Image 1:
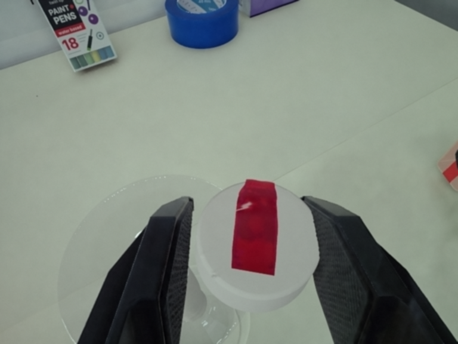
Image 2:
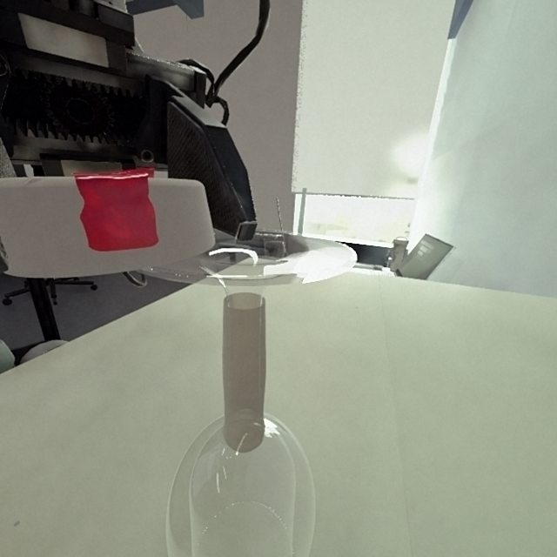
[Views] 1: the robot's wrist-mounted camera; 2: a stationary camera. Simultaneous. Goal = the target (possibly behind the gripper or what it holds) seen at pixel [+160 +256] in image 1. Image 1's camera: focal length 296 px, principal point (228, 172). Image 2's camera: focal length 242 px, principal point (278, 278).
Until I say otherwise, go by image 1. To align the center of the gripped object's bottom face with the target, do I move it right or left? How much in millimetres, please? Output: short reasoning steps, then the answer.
Leading end at (254, 248), target at (160, 256)
Gap along the axis ≈ 2.4 mm
Pushed straight on, it lands at (254, 251)
Its miss has a component of 92.1 px right
Scale that way ≈ 2.9 px/mm
Offset = 92.1 / 2.9 = 31.8 mm
Answer: 31.8 mm left

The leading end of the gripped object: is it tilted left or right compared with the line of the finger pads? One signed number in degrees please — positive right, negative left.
0

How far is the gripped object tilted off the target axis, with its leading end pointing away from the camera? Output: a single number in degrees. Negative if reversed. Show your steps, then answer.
Leading end at (254, 248)
10 mm back along its center line: (257, 237)
If it were straight, that would be at (255, 237)
The difference has a component of 1.1 px towards the camera
At about 3.06 px/mm, that's 1.1 / 3.06 = 0.4 mm
Its top leans asin(0.4 / 10) = 2° that way, so its leading end points away from the camera
Answer: 2

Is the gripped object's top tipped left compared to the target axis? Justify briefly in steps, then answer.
Leading end at (254, 248)
10 mm back along its center line: (257, 237)
If it were straight, that would be at (255, 237)
The difference has a component of 1.7 px right
At about 3.13 px/mm, that's 1.7 / 3.13 = 0.5 mm
Its top leans asin(0.5 / 10) = 3° that way, so its leading end points left
Answer: no
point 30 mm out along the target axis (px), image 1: (134, 217)
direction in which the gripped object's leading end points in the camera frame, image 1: [-0.03, 0.56, 0.83]
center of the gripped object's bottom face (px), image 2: (126, 249)
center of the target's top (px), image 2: (245, 246)
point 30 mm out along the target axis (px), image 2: (245, 141)
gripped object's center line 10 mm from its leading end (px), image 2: (116, 204)
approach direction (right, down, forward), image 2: [-0.05, 0.95, 0.32]
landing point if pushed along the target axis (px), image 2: (128, 258)
